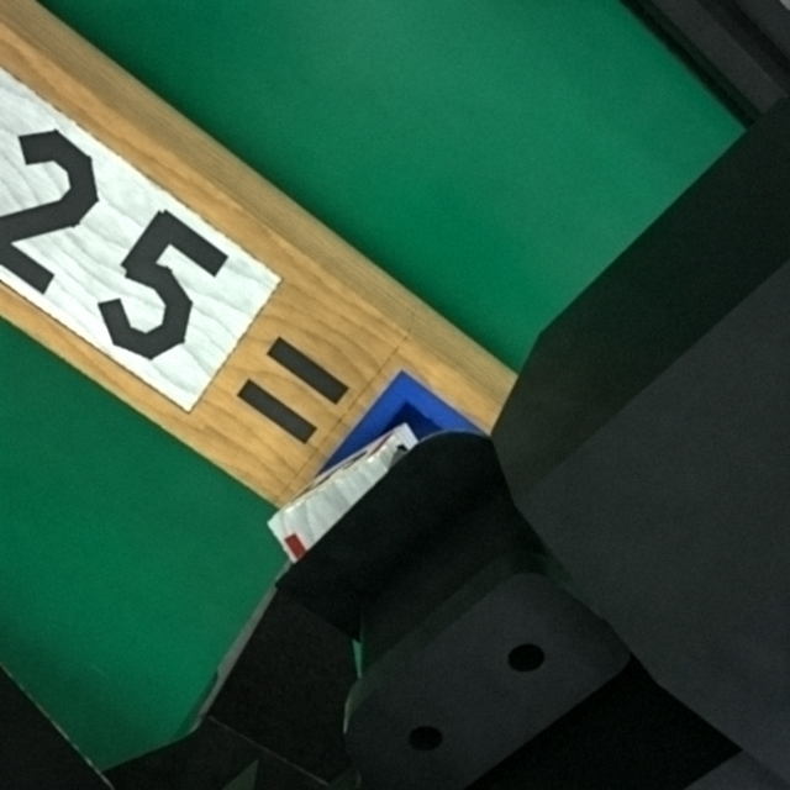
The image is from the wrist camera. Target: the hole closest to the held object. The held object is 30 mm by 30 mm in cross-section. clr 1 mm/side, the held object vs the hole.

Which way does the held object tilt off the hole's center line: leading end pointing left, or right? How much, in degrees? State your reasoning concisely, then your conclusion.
Leading end at (389, 500)
10 mm back along its center line: (380, 514)
If it were straight, that would be at (386, 520)
The difference has a component of 6.2 px left
At about 4.16 px/mm, that's 6.2 / 4.16 = 1.5 mm
Its back end leans asin(1.5 / 10) = 9° that way, so its leading end points right
=> right, 9°

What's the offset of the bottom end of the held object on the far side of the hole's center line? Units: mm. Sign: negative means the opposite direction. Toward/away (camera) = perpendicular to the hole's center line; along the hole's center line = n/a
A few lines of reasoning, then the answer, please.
Leading end at (389, 500), hole at (417, 482)
Gap along the axis ≈ 5.7 mm
Pushed straight in, it lands at (391, 490)
Its miss has a component of 11.4 px farther from the camera
Scale that way ≈ 3.41 px/mm
Offset = 11.4 / 3.41 = 3.3 mm
=> 3.3

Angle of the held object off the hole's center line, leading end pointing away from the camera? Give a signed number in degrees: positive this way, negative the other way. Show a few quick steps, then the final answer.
Leading end at (389, 500)
10 mm back along its center line: (380, 514)
If it were straight, that would be at (386, 520)
The difference has a component of 4.6 px closer to the camera
At about 3.65 px/mm, that's 4.6 / 3.65 = 1.3 mm
Its back end leans asin(1.3 / 10) = 7° that way, so its leading end points farther from the camera
=> 7

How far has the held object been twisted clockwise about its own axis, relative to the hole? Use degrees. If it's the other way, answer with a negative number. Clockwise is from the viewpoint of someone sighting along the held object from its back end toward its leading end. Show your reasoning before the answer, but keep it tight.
Across its leading end, its midline runs from (357, 451) to (422, 549)
Matched to the hole, that would run from (345, 462) to (435, 539)
So it's rolled about 18° clockwise
=> 18

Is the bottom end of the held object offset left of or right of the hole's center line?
left

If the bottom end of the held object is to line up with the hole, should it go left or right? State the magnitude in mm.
right, 6.3 mm

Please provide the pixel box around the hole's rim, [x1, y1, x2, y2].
[332, 400, 505, 557]

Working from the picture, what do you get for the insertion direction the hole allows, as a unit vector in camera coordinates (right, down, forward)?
[0.08, -0.33, 0.94]

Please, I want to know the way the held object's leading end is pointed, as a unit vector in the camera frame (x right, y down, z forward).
[0.21, -0.18, 0.96]

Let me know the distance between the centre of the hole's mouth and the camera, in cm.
17.3 cm

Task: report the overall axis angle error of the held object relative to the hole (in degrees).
11°
